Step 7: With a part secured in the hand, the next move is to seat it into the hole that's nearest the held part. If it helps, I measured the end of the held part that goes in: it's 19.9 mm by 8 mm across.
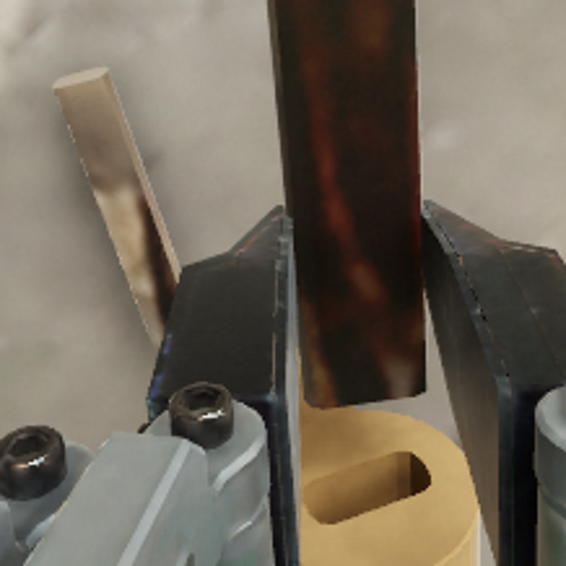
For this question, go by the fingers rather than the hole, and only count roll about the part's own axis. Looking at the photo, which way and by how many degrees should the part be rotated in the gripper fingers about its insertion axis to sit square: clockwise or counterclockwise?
clockwise, 7°
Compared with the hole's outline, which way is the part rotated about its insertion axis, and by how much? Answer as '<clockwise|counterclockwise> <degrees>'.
clockwise 13
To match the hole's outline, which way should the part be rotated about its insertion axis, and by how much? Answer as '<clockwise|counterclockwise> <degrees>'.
counterclockwise 13
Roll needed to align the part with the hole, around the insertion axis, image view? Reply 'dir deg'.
ccw 13
